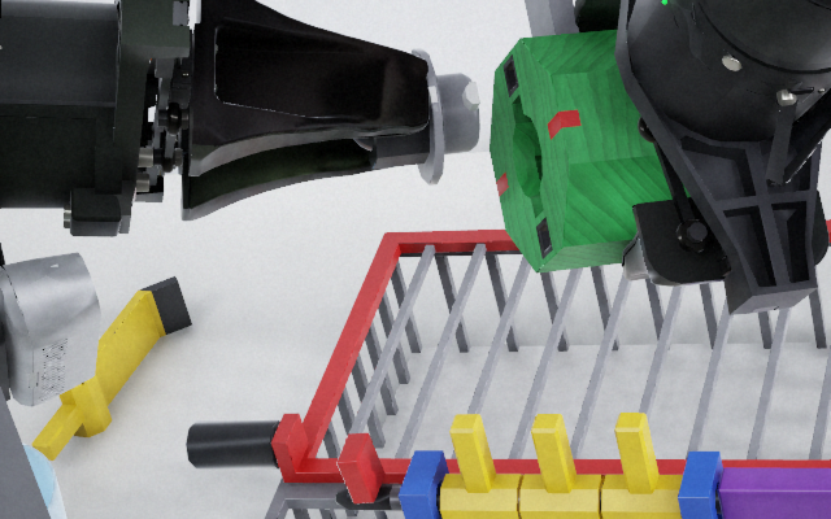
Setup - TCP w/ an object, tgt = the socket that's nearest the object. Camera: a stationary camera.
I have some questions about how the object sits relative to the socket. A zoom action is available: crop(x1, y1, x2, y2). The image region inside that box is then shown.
crop(340, 0, 720, 380)
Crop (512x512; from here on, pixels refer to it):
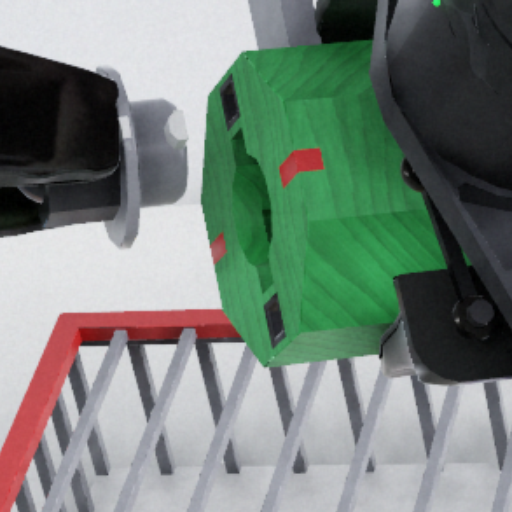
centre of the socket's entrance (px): [252, 209]
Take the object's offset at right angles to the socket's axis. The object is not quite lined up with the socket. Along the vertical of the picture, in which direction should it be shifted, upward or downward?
Downward
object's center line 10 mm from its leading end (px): [133, 154]
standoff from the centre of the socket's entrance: 14.7 mm
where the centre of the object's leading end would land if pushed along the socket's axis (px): [239, 143]
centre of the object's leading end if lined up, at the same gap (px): [190, 216]
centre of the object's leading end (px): [177, 150]
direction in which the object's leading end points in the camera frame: [0.98, -0.12, 0.18]
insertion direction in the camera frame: [0.95, -0.11, 0.29]
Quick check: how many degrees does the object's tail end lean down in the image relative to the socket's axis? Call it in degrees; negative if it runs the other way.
0
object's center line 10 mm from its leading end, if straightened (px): [135, 154]
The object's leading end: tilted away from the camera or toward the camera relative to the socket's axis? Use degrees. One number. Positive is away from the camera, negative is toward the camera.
-6
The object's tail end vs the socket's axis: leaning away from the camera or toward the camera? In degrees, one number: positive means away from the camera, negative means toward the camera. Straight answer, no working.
6
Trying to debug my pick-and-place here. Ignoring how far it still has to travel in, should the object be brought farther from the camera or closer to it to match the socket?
Closer
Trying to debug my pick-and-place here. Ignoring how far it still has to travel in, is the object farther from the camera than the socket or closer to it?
Farther
